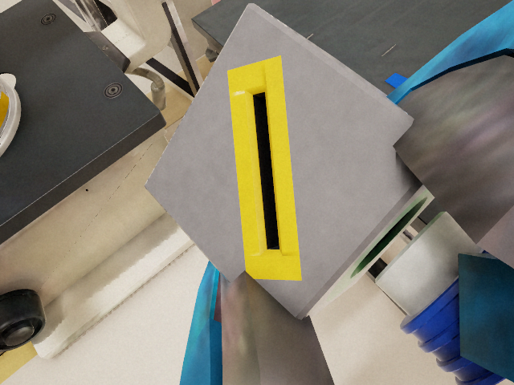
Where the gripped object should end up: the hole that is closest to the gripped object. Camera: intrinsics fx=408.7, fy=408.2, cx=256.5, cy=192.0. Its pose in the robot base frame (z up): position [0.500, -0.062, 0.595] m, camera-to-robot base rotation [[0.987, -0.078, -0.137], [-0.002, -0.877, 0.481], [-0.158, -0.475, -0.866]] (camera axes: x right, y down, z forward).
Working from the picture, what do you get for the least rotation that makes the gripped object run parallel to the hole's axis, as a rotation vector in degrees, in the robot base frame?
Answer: [0, 0, 0]
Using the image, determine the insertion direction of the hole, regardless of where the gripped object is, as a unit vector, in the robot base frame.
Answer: [-0.66, 0.74, 0.11]
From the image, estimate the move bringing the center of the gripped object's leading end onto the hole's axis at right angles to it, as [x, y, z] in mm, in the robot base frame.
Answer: [-1.8, -1.7, 0.3]
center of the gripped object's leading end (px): (407,246)
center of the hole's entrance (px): (388,237)
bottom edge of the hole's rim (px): (351,275)
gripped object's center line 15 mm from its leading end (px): (446,279)
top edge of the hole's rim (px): (425,198)
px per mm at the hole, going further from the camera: 0.2
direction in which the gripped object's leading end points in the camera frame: [-0.67, -0.65, 0.36]
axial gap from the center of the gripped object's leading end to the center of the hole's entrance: 6.1 mm
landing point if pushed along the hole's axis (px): (392,233)
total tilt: 0°
